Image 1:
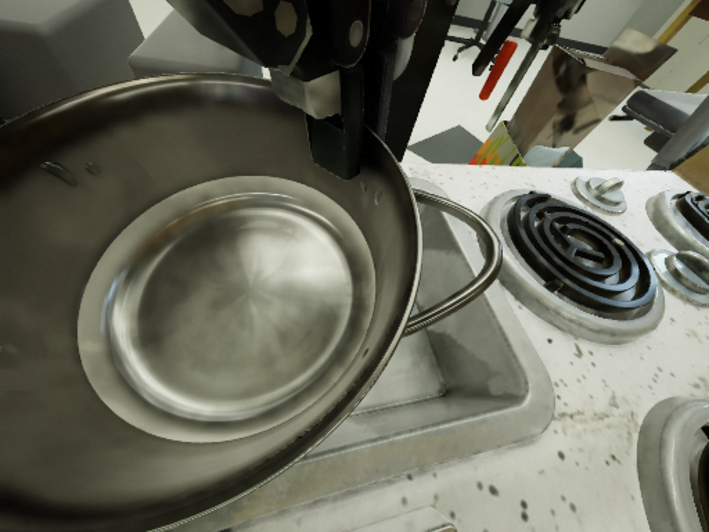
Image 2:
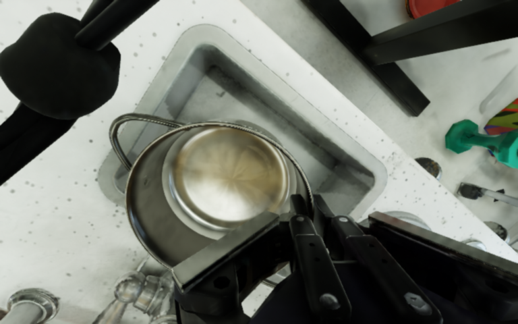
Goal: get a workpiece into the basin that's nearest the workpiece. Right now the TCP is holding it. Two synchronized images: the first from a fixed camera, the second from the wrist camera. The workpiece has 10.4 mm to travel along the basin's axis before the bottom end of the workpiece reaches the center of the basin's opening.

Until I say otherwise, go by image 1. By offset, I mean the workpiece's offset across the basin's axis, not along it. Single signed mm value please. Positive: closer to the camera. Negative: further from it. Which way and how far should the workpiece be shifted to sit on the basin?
-4.1
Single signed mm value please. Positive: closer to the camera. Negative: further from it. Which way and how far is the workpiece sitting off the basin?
4.1
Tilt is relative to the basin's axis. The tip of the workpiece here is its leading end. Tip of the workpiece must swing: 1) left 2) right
1
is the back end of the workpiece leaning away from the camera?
no
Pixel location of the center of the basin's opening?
[299, 282]
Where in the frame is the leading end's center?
[250, 290]
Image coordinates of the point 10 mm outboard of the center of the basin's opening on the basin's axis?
[299, 273]
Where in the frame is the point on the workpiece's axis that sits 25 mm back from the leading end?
[232, 268]
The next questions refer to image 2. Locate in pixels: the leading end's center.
[231, 179]
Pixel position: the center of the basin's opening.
[255, 181]
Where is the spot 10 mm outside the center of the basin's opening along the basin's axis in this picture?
[256, 185]
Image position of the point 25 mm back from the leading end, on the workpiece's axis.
[227, 191]
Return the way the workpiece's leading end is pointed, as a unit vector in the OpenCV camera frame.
[0.02, -0.34, 0.94]
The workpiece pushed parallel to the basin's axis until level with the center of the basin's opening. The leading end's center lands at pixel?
[231, 175]
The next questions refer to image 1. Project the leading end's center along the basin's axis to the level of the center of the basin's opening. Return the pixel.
[254, 299]
